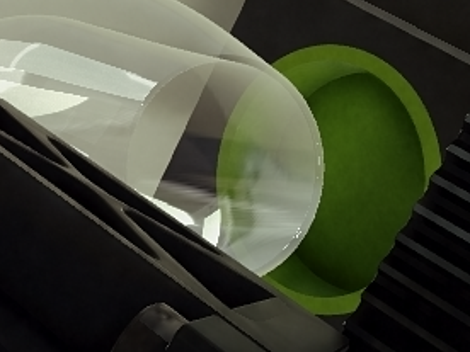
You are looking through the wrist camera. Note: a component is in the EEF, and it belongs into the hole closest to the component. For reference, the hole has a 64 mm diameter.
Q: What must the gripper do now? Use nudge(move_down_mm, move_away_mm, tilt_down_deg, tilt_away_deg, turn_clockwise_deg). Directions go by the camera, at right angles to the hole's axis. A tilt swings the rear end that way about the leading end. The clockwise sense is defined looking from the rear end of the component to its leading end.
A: nudge(-0.3, -7.0, 0, 13, 0)
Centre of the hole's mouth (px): (315, 176)
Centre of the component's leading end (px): (216, 167)
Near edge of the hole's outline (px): (424, 186)
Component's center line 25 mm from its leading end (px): (161, 161)
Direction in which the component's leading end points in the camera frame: [0.55, 0.15, 0.82]
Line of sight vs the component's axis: 29 degrees
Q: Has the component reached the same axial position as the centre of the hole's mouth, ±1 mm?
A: No
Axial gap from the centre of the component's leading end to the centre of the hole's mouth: 32.7 mm
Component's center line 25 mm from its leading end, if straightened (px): (143, 160)
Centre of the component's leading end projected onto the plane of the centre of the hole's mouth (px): (295, 175)
